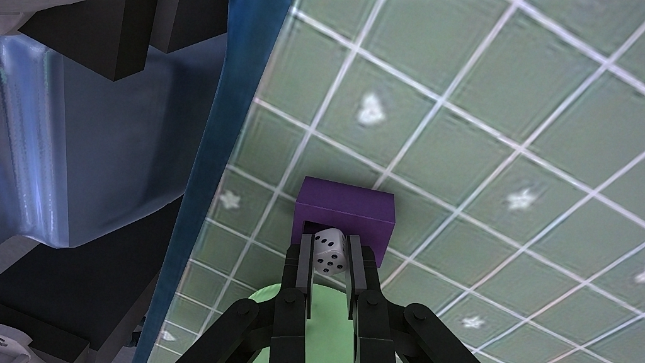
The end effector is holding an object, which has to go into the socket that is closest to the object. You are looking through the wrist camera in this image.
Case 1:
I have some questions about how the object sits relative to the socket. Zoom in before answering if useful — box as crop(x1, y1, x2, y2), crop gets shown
crop(280, 190, 380, 290)
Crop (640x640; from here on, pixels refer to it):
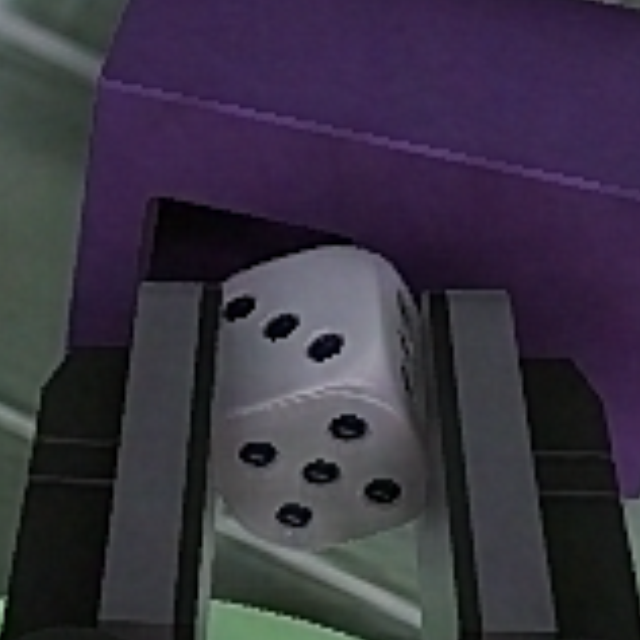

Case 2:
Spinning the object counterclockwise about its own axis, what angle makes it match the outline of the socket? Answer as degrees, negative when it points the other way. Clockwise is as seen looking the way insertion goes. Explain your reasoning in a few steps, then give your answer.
Across its leading end, its midline runs from [225, 351] to [413, 295]
Matched to the socket, that would run from [218, 312] to [418, 335]
So it's rolled about 31° counterclockwise
So: -31

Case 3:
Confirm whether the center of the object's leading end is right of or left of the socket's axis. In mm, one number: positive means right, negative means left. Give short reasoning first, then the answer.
Leading end at [318, 323], socket at [237, 294]
Gap along the axis ≈ 2.4 mm
Pushed straight in, it lands at [322, 305]
Its miss has a component of 85.7 px right
Scale that way ≈ 11.46 px/mm
Offset = 85.7 / 11.46 = 7.5 mm
So: 7.5

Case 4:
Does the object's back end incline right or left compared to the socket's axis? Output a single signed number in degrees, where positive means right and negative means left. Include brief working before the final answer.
Leading end at [318, 323]
10 mm back along its center line: [319, 407]
If it were straight, that would be at [302, 405]
The difference has a component of 17.6 px right
At about 12.19 px/mm, that's 17.6 / 12.19 = 1.4 mm
Its back end leans asin(1.4 / 10) = 8° that way, so its leading end points left
So: 8

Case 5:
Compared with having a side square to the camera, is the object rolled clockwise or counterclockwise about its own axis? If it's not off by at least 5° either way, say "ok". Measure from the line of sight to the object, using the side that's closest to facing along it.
counterclockwise
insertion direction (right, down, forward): [0.15, -0.52, 0.84]
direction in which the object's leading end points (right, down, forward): [0.01, -0.54, 0.84]
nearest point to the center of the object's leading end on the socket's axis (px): [232, 312]
